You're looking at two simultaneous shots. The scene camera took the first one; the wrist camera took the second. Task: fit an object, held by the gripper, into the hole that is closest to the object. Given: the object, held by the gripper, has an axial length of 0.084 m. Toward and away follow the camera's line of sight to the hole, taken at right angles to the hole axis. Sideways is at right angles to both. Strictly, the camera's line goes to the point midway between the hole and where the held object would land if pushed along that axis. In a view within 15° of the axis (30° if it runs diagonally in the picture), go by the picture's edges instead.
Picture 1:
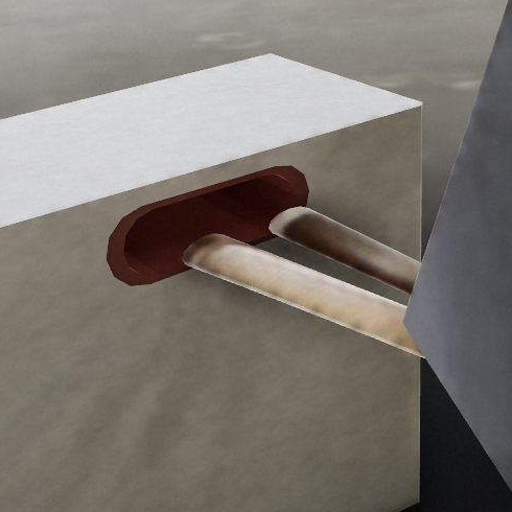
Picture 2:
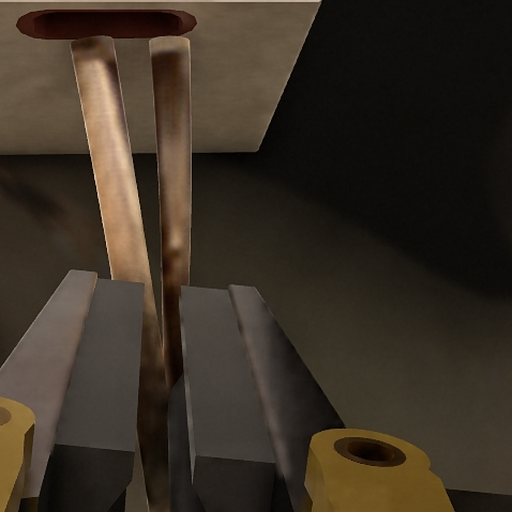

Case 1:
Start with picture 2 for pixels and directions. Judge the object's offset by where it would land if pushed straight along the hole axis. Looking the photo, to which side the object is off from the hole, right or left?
Right

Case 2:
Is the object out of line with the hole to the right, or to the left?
right

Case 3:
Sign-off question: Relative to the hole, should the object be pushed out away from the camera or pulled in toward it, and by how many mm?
In toward the camera, 2 mm

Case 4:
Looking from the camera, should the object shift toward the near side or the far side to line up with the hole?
Near side

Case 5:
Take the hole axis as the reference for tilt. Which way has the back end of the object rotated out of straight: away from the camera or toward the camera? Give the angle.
Toward the camera, 2°

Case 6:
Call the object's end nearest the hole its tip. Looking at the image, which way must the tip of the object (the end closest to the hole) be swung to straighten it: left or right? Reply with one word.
right

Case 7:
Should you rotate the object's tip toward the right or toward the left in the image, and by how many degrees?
Toward the right, 4°
